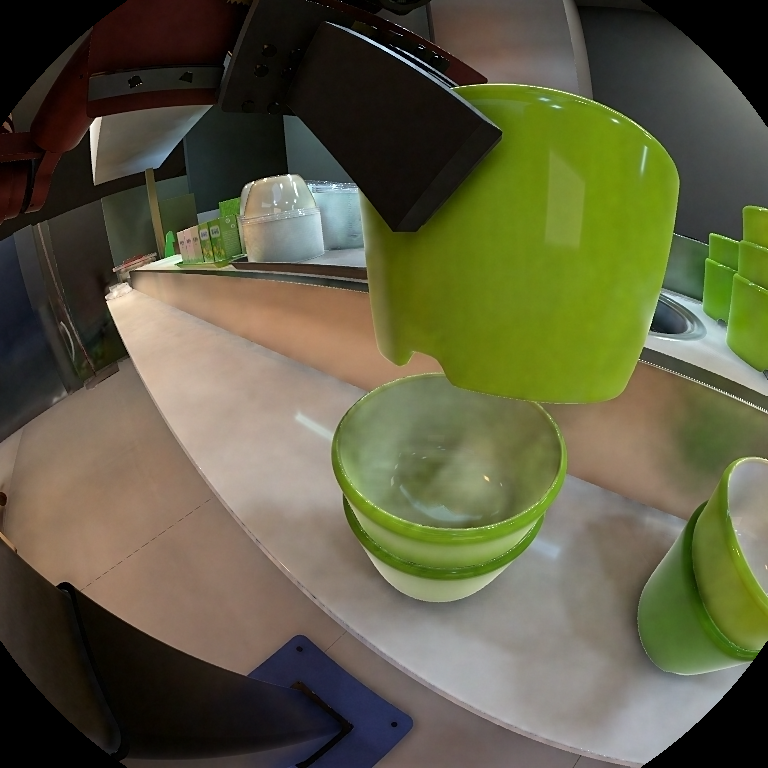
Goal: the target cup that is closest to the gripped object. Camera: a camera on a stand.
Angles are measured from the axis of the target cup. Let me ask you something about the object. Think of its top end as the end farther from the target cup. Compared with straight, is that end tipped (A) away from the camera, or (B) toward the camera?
A
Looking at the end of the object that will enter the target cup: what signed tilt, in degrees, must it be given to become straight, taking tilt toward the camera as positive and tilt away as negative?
-14°
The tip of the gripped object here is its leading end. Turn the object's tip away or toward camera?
away
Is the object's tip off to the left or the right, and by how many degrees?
The left, 2°
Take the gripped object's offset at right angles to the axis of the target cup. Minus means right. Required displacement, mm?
18 mm
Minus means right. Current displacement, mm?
-18 mm
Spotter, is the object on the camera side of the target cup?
Yes
